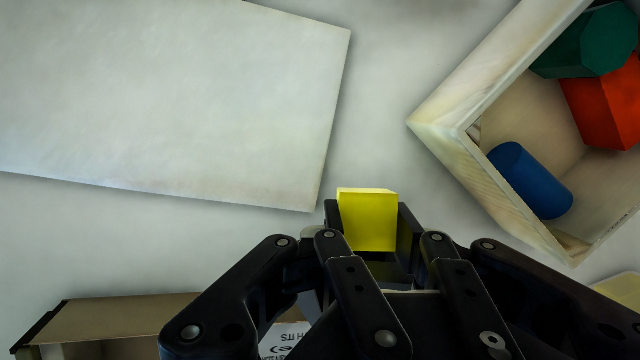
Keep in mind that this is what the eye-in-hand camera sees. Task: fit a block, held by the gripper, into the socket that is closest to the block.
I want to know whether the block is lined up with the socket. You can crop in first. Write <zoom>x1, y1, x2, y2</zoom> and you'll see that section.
<zoom>300, 160, 440, 300</zoom>
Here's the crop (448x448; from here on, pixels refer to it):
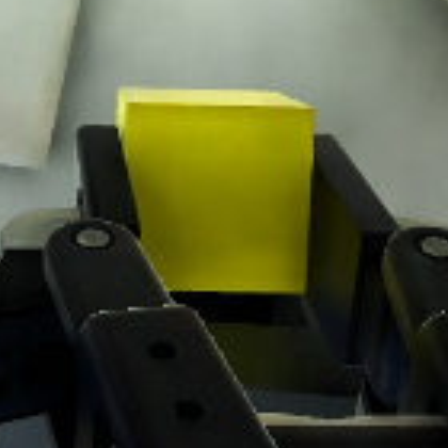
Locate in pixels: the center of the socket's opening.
(202, 275)
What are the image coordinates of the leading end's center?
(202, 267)
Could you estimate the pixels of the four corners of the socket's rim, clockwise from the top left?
(111, 230), (280, 241), (311, 329), (110, 315)
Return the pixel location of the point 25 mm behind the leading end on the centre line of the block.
(207, 122)
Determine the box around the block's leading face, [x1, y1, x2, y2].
[112, 244, 309, 296]
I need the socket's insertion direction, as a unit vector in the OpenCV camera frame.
[-0.05, 0.96, 0.26]
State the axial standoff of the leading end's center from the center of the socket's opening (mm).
6.7 mm
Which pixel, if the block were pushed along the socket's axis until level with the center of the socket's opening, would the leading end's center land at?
(198, 303)
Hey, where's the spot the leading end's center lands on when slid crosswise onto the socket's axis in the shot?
(205, 241)
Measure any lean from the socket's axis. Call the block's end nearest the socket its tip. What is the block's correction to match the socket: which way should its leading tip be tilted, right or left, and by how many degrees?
Left, 3 degrees
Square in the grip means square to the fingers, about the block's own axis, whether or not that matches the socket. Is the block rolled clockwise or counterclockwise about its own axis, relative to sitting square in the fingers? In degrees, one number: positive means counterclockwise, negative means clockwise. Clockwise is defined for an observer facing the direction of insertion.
-4
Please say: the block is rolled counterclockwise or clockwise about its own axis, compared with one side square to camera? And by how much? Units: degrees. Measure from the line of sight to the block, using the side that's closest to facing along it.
Counterclockwise, 8°
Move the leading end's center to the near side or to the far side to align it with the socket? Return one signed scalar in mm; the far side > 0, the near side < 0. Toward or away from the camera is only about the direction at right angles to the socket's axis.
+10.7
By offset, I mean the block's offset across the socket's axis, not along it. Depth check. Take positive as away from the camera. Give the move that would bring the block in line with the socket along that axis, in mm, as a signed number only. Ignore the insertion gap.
+10.7
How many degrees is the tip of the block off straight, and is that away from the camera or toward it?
12°, toward the camera
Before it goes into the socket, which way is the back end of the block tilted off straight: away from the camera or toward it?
The back end is tilted 12° away from the camera.
